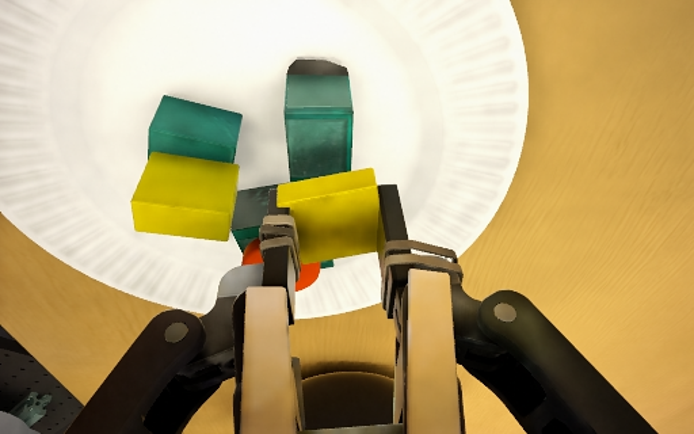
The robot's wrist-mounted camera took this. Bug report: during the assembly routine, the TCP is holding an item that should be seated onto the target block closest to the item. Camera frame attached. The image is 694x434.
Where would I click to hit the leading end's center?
(334, 208)

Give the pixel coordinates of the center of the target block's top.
(319, 153)

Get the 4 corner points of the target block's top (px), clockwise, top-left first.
(283, 112), (354, 111), (351, 187), (290, 189)

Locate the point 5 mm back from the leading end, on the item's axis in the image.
(335, 219)

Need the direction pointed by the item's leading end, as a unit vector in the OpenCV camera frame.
[-0.08, -0.72, 0.69]

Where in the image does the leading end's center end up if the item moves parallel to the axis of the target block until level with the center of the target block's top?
(331, 163)

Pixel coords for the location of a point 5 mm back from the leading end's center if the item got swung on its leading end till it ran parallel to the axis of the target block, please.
(335, 219)

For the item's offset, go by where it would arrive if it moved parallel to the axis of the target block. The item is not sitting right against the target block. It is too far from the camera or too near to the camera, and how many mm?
Too far from the camera, by 5.0 mm.

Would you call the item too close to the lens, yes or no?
No

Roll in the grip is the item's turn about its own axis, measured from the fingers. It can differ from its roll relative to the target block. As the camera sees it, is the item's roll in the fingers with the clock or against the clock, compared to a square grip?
against the clock

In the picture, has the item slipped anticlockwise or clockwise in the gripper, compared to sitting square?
anticlockwise

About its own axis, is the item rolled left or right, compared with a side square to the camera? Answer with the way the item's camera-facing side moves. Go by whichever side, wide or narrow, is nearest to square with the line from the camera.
Left

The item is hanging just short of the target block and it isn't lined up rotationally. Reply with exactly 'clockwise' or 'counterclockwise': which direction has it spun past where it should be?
counterclockwise

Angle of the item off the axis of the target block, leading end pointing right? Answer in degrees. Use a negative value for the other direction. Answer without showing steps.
-1
